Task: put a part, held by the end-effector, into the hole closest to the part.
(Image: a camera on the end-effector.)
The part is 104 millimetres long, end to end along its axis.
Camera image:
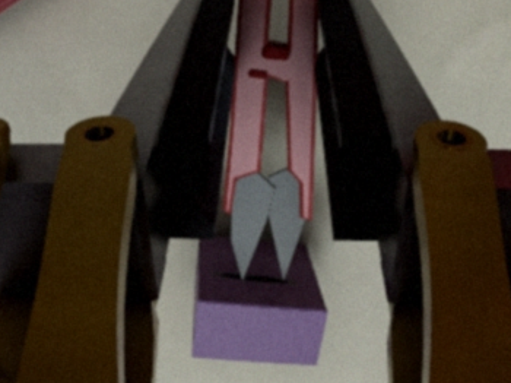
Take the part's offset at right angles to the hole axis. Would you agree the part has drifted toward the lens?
Yes
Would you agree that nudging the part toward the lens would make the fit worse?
Yes
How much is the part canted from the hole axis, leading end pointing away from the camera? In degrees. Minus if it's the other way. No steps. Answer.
8.8
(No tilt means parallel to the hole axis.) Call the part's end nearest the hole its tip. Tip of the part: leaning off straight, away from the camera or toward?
Away
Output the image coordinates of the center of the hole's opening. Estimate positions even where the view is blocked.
(254, 278)
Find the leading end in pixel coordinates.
(262, 280)
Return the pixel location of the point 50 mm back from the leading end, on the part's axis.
(272, 123)
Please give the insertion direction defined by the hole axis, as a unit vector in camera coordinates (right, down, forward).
[-0.13, 0.94, 0.32]
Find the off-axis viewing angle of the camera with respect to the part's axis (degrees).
53.4°
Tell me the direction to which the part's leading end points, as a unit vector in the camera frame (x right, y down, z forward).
[-0.05, 0.89, 0.46]
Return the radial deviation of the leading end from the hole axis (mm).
9.4 mm
